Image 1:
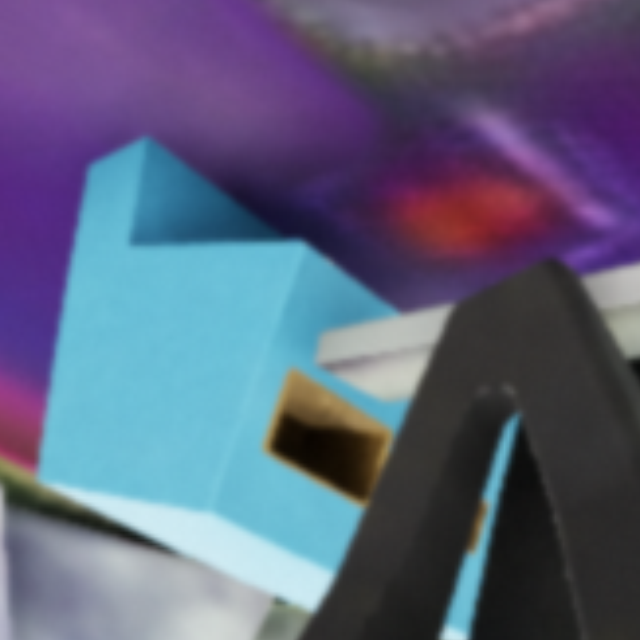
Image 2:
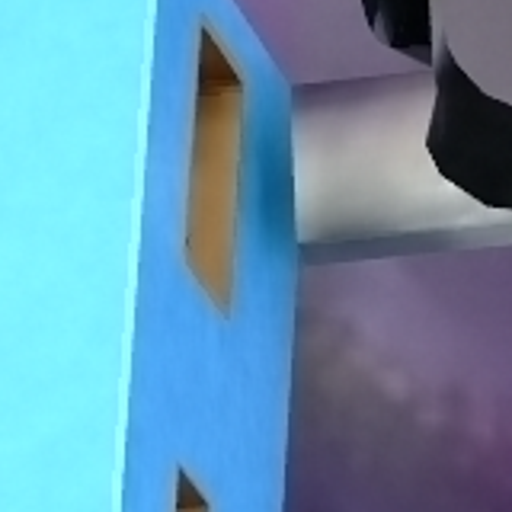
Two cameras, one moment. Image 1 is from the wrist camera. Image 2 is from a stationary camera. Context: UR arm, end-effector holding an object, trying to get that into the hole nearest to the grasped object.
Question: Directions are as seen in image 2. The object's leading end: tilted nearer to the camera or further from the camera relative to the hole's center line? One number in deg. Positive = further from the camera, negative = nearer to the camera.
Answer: -9

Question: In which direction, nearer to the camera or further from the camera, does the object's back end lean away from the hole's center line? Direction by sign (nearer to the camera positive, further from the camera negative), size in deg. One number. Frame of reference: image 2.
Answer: -9

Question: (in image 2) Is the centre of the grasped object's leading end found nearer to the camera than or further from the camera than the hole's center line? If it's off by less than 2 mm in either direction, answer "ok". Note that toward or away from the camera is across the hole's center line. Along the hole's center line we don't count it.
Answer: further

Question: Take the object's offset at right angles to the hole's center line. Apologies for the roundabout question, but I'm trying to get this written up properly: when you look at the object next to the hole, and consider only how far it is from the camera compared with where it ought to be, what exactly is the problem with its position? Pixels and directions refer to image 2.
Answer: It's too far from the camera

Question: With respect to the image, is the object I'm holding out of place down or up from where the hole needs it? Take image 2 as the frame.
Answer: down
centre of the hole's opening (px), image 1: (330, 440)
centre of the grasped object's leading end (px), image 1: (355, 367)
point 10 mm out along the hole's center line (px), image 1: (390, 446)
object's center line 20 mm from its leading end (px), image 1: (479, 345)
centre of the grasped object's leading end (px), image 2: (298, 175)
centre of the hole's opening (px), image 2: (215, 166)
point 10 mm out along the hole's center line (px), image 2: (347, 154)
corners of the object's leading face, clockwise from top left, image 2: (289, 82), (299, 109), (307, 268), (297, 243)
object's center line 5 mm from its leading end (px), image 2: (365, 168)
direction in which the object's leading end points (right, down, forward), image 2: [-0.98, 0.11, 0.15]
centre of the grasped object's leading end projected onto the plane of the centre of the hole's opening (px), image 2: (253, 179)
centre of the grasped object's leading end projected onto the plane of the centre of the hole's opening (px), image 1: (335, 366)

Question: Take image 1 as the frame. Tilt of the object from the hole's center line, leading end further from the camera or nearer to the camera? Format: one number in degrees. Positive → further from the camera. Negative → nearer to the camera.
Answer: 2
